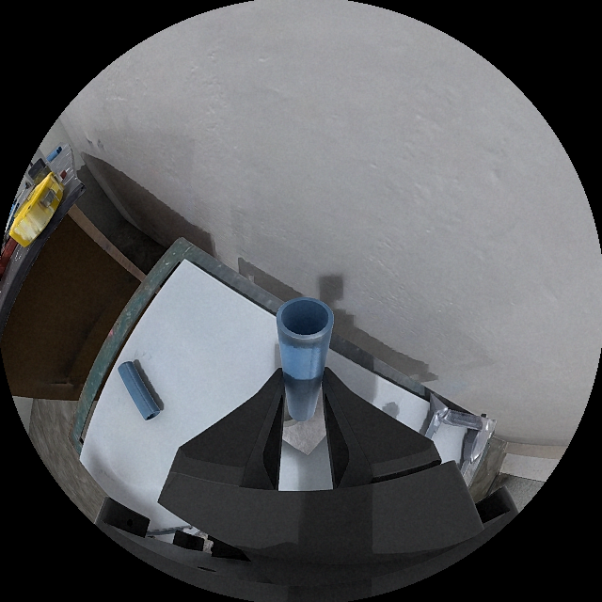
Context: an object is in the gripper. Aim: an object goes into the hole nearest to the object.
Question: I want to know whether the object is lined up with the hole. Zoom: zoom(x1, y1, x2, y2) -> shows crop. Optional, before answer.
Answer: zoom(210, 350, 340, 480)
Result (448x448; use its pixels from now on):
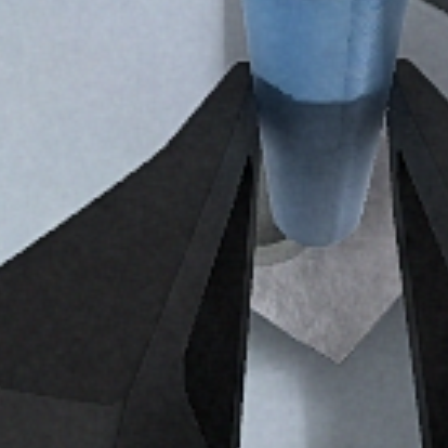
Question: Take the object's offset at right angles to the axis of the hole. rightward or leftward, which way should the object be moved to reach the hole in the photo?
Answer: leftward
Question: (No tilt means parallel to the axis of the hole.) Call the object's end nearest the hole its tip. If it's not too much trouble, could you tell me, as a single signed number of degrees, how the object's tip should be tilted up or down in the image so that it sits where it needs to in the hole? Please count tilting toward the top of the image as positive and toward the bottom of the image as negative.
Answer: +27°
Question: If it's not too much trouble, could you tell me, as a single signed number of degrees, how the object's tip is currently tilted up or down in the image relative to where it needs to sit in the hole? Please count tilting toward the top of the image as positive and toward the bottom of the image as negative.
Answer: -27°
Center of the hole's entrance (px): [258, 204]
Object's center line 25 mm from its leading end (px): [318, 170]
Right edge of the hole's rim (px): [314, 204]
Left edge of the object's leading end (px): [271, 205]
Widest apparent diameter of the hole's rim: 111 px
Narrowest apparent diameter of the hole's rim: 104 px
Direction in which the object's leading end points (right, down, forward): [-0.01, 0.73, 0.68]
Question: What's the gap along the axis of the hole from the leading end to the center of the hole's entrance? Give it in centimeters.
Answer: Can't tell exactly from nearly end-on: probably 0.2 to 2.1 cm. A look from the side would settle it.
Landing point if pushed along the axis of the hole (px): [315, 201]
